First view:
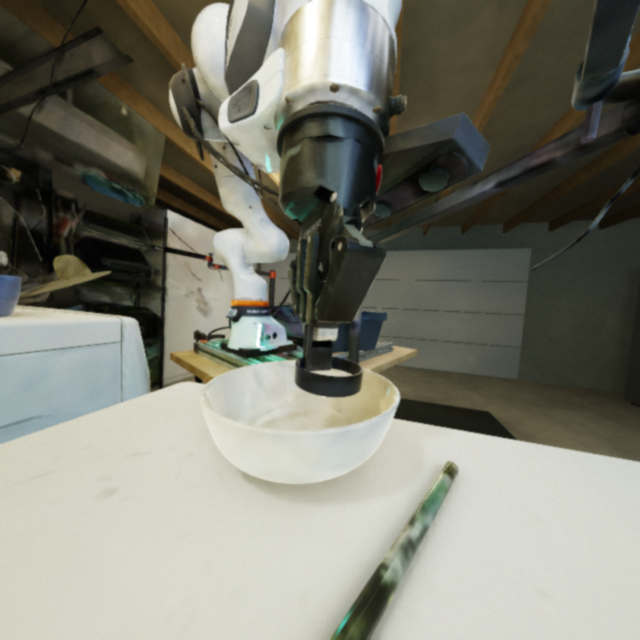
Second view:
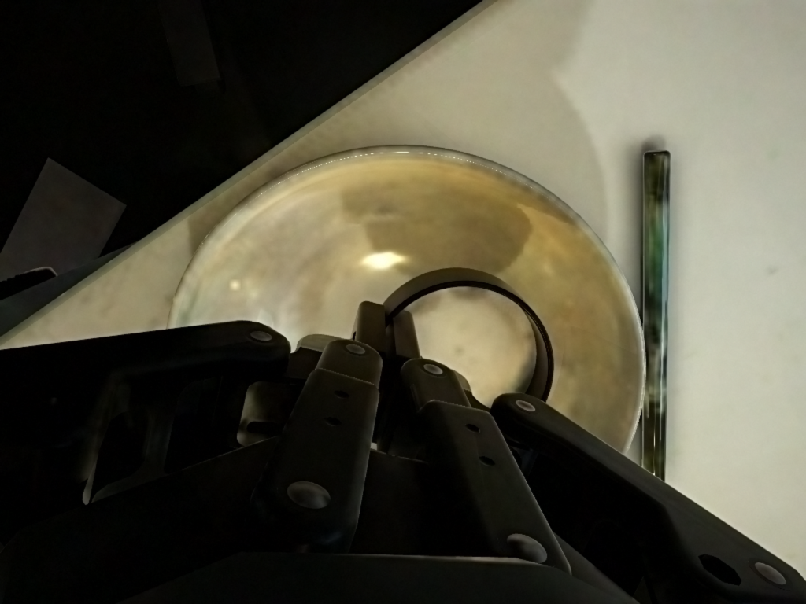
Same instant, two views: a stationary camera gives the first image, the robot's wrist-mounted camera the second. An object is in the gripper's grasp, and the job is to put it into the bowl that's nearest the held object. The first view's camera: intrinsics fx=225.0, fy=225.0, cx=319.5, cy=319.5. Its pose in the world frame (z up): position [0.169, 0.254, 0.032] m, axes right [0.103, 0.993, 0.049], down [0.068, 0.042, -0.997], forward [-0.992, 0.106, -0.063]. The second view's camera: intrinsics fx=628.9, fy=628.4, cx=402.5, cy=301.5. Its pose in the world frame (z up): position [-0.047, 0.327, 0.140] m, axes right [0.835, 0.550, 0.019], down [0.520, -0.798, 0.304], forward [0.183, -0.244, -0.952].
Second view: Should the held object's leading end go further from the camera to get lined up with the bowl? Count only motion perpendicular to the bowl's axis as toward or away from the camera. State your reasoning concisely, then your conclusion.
The second view: leading end at (452, 353), bowl at (401, 392)
The first view: leading end at (327, 382), bowl at (302, 382)
Let g be the gap along the axis, d the offset away from the second view's camera, and s the offset to the right in the second view
s ≈ 16.2 mm
In the second view it looks -10.3 mm out along the axis: 0.44 g + 0.89 d - 0.09 s = -10.3
In the first view it looks 0.5 mm out along the axis: 0.94 g - 0.23 d - 0.24 s = 0.5
Solving: g = 2.0 mm, d = -10.9 mm
Answer: Yes
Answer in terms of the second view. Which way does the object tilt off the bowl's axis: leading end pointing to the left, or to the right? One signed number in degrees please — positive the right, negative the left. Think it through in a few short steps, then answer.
Leading end at (452, 353)
10 mm back along its center line: (458, 367)
If it were straight, that would be at (456, 367)
The difference has a component of 2.5 px to the right
At about 3.73 px/mm, that's 2.5 / 3.73 = 0.7 mm
Its tail end leans asin(0.7 / 10) = 4° that way, so its leading end points to the left
Answer: -4
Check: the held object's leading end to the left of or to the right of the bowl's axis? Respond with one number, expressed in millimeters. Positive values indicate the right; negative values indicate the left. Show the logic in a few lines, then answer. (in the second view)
Leading end at (452, 353), bowl at (401, 392)
Gap along the axis ≈ 2.0 mm
Pushed straight in, it lands at (452, 350)
Its miss has a component of 56.1 px to the right
Scale that way ≈ 3.46 px/mm
Offset = 56.1 / 3.46 = 16.2 mm
Answer: 16.2
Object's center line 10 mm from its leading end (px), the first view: (329, 370)
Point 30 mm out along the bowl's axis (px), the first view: (304, 344)
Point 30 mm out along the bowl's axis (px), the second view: (403, 445)
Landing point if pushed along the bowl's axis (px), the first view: (327, 385)
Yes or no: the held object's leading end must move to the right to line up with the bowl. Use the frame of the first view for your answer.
No
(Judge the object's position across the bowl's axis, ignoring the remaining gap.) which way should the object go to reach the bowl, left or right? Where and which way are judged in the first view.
left
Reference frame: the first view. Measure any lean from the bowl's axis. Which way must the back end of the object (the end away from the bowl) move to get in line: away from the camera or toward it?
Away from the camera
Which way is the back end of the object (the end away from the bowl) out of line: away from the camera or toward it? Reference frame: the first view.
Toward it
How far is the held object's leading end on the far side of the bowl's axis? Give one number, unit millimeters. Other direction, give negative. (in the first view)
-3.2
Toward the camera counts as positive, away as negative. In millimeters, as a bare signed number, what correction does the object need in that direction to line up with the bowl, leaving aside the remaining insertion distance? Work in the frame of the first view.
-3.2
